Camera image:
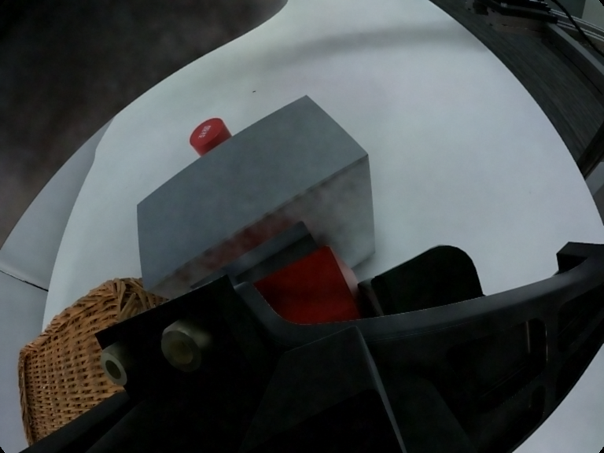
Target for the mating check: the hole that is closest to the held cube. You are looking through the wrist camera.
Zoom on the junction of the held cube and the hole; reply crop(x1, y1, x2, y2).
crop(120, 90, 440, 410)
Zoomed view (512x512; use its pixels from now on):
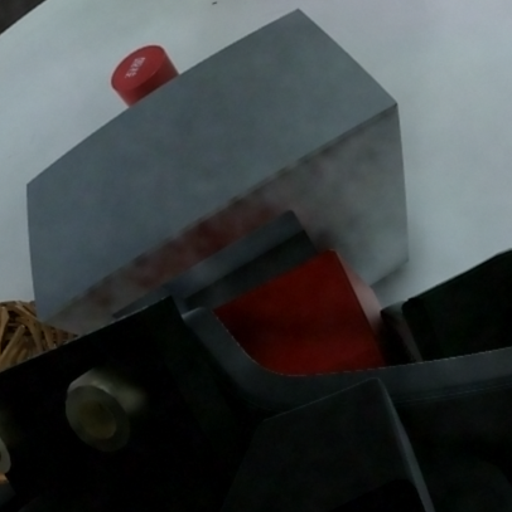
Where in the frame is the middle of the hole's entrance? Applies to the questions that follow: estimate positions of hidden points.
(237, 296)
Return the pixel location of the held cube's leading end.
(283, 308)
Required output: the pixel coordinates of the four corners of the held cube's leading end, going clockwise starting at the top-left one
(170, 329), (332, 245), (372, 288), (252, 347)
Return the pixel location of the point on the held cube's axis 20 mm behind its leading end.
(307, 369)
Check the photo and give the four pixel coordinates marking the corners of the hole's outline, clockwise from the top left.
(109, 316), (291, 208), (333, 278), (204, 350)
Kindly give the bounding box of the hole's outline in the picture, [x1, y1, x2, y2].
[109, 208, 333, 350]
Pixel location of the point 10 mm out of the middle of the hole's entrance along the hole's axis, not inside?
(251, 327)
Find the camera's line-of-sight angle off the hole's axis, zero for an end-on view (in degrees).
66°
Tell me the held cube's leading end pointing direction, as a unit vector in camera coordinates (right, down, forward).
[-0.35, -0.80, 0.49]
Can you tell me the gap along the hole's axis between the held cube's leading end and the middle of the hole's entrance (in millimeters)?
4.0 mm
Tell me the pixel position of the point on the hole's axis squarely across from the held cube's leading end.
(242, 308)
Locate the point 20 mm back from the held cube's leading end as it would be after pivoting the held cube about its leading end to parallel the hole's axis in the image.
(313, 366)
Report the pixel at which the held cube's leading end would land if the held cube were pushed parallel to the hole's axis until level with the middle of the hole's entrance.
(278, 297)
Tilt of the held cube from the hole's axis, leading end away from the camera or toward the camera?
Toward
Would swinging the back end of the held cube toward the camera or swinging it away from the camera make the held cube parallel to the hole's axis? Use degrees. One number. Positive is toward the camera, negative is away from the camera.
2
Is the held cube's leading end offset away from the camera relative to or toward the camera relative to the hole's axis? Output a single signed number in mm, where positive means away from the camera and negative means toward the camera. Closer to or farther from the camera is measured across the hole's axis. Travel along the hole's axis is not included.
13.9
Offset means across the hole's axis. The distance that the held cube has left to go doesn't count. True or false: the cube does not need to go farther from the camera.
True
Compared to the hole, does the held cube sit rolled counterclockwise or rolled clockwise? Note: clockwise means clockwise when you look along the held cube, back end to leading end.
Counterclockwise
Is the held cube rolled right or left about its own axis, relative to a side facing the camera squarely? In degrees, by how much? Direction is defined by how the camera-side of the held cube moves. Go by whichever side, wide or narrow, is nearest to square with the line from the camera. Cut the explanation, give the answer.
Left, 18°
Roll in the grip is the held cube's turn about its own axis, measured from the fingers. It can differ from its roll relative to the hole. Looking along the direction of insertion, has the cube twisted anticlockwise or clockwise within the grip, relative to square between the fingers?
anticlockwise
